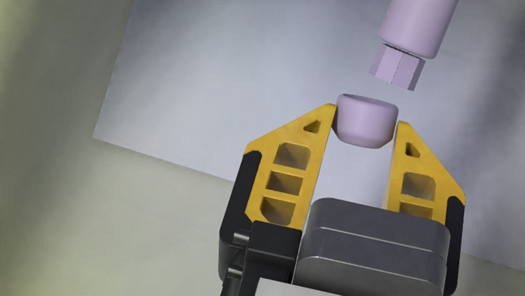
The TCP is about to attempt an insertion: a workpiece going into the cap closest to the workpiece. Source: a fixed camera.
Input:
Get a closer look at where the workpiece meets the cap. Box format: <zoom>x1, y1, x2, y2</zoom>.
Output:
<zoom>290, 0, 470, 180</zoom>
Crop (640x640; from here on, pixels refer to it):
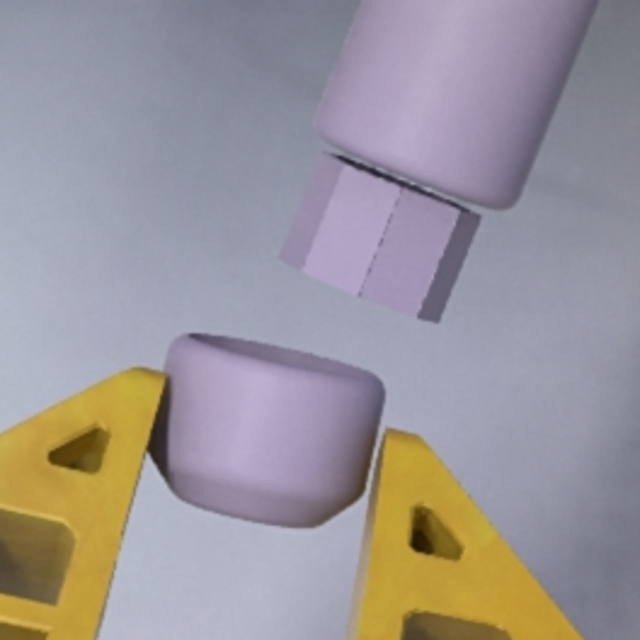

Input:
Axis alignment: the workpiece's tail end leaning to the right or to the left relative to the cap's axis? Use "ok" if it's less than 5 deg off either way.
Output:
Right

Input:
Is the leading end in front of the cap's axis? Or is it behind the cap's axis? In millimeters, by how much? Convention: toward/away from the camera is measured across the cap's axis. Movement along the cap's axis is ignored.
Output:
Hard to tell from this view: somewhere between 6 mm behind and 18 mm behind. I'd look again from closer, or from another side.

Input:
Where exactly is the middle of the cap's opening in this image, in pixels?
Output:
[280, 355]

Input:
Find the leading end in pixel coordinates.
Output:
[358, 291]

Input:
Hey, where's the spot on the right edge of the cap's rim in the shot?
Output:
[373, 376]

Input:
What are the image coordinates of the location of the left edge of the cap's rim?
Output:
[186, 334]

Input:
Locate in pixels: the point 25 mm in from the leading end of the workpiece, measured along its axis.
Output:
[455, 52]

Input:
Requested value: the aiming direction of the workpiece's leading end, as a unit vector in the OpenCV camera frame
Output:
[-0.37, 0.92, 0.12]

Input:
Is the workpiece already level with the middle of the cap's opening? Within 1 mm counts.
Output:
No

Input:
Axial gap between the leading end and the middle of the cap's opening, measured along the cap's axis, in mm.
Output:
7 mm

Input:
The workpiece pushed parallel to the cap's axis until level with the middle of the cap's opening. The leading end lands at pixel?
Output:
[342, 361]
